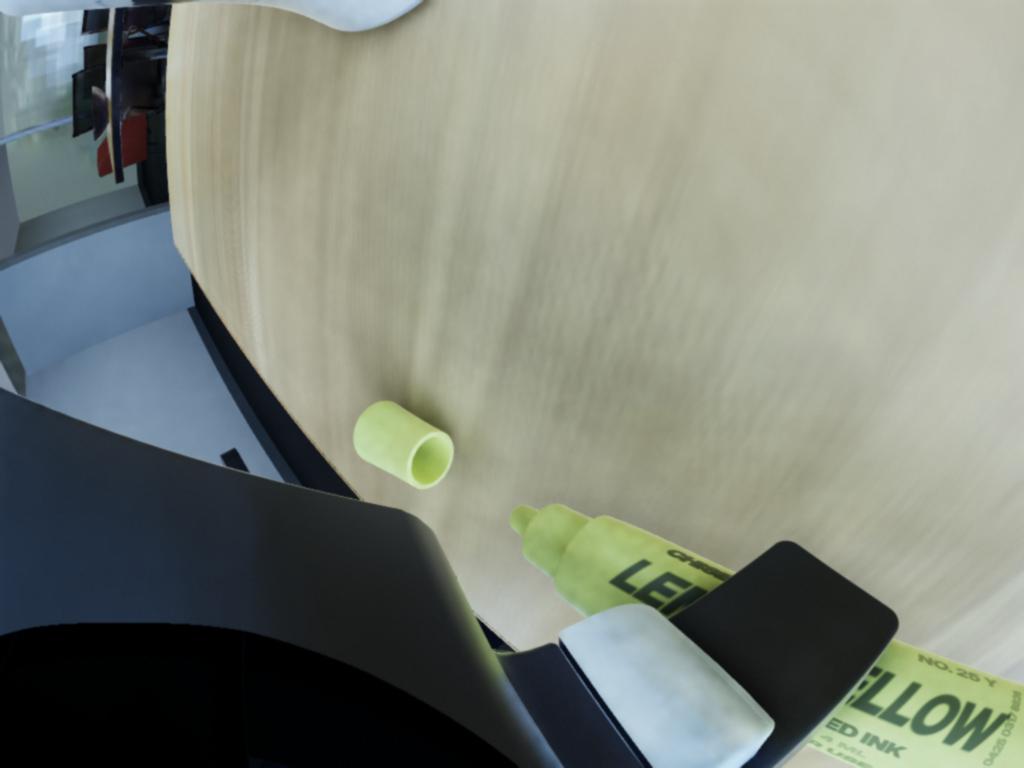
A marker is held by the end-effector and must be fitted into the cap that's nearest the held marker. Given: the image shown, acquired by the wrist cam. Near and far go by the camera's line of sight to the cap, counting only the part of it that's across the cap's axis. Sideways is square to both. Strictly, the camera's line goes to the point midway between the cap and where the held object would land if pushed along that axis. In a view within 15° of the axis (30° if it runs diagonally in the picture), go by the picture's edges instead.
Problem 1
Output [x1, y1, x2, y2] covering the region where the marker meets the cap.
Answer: [300, 300, 740, 740]
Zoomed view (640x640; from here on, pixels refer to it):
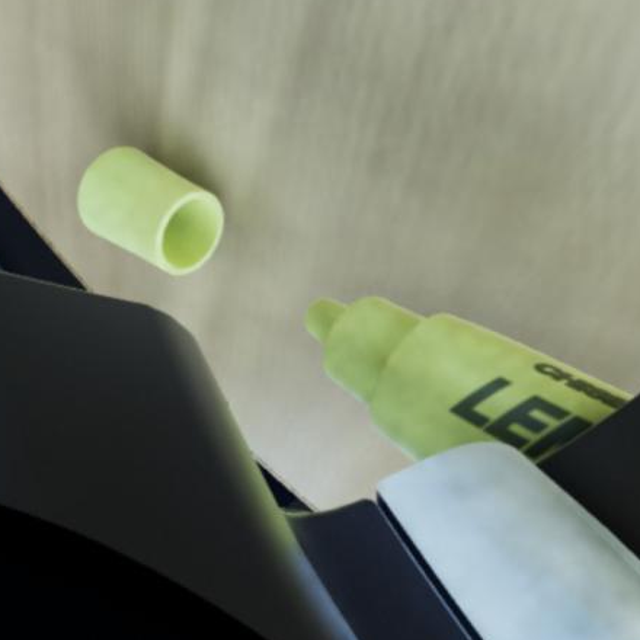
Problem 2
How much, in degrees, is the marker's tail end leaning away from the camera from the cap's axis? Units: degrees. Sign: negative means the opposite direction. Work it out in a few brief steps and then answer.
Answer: If it were straight, the marker would be seen about 61° from end-on
It's seen about 52° from end-on
Its tail end leans 61 - 52 = 9° closer to the camera, so its leading end points farther from the camera
Final answer: -9
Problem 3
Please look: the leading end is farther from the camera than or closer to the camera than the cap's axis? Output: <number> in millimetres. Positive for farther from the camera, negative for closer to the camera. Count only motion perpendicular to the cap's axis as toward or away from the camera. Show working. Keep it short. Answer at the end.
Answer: Leading end at [308, 308], cap at [191, 233]
Gap along the axis ≈ 32.3 mm
Pushed straight in, it lands at [156, 224]
Its miss has a component of 34.8 px closer to the camera
Scale that way ≈ 4.01 px/mm
Offset = 34.8 / 4.01 = 8.7 mm
Final answer: -8.7
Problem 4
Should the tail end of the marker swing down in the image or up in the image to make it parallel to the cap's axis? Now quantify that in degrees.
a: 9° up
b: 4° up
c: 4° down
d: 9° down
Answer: b
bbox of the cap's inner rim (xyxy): [162, 198, 218, 268]
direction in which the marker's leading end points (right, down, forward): [-0.66, -0.23, 0.71]
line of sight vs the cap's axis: 49°
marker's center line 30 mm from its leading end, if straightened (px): [510, 406]
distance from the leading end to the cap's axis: 8.8 mm
